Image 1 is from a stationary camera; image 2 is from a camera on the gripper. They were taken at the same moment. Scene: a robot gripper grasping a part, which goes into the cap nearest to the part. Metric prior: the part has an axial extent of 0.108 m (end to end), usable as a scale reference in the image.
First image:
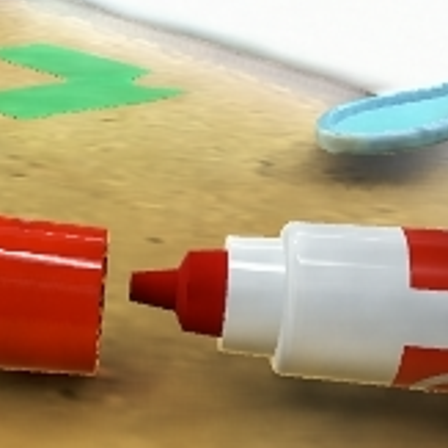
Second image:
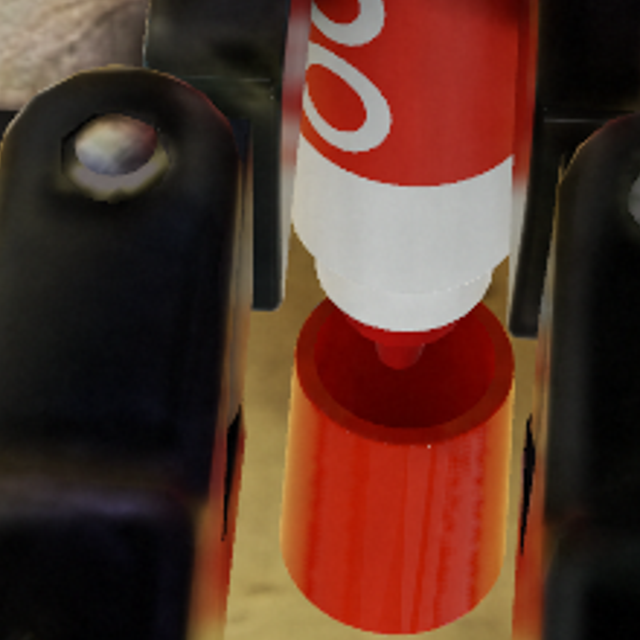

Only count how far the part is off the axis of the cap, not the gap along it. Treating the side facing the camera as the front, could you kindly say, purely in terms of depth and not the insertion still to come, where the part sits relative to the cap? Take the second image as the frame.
In front of it
